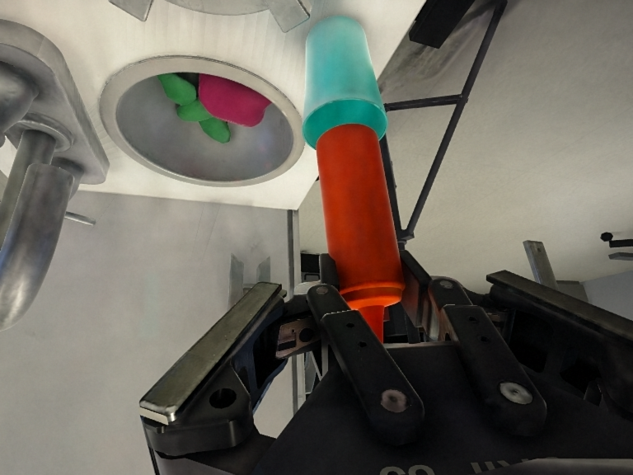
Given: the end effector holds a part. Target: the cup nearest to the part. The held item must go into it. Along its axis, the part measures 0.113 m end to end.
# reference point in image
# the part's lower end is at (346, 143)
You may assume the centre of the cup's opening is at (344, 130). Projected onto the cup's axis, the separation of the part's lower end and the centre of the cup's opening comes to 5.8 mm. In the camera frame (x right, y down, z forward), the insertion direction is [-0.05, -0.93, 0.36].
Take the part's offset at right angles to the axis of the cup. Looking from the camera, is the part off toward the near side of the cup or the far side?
Far side
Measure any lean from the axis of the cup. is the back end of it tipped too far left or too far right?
right
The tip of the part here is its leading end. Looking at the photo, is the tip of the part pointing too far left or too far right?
It's pointing too far left.
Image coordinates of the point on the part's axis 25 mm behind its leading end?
(352, 181)
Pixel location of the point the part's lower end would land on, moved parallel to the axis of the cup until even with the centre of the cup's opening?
(345, 135)
